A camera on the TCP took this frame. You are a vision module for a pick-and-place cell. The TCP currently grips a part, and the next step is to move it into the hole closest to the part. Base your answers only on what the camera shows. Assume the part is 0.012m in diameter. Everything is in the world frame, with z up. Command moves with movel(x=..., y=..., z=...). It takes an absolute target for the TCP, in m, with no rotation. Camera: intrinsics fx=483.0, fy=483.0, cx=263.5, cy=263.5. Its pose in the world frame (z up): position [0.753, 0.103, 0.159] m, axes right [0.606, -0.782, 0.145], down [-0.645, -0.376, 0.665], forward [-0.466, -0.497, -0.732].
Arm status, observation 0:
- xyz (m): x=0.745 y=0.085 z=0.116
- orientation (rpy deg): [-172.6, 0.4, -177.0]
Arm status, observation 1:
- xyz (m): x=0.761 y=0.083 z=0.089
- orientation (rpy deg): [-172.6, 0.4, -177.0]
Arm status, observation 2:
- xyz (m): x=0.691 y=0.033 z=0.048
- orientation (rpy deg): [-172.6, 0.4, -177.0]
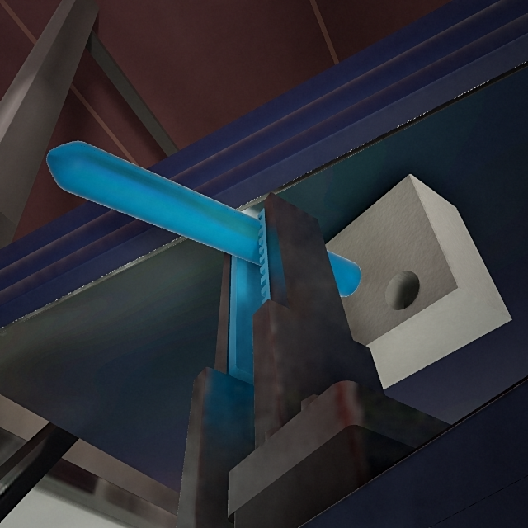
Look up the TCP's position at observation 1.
x=0.761 y=0.083 z=0.089
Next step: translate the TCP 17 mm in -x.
movel(x=0.674, y=0.033, z=0.048)
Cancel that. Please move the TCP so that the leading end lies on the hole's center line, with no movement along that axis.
movel(x=0.697, y=0.033, z=0.047)
